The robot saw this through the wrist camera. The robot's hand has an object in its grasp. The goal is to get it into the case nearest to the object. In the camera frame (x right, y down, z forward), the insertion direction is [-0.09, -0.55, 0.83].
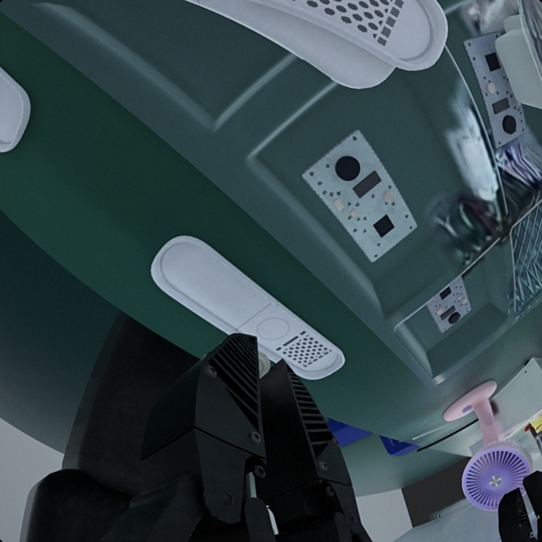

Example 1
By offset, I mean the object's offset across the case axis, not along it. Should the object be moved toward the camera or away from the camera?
away from the camera

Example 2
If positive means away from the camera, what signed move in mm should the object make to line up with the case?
+13.9 mm

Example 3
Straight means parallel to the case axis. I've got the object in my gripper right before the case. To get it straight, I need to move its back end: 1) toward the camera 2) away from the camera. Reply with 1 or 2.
2

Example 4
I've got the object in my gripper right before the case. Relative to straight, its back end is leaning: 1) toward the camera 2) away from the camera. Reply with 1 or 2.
1
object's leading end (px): (250, 364)
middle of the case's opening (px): (265, 329)
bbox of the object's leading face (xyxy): [230, 349, 270, 378]
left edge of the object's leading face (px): (230, 366)
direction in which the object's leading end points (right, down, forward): [-0.12, -0.33, 0.94]

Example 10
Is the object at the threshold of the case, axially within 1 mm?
no
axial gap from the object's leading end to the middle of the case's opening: 35.8 mm
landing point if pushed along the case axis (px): (248, 313)
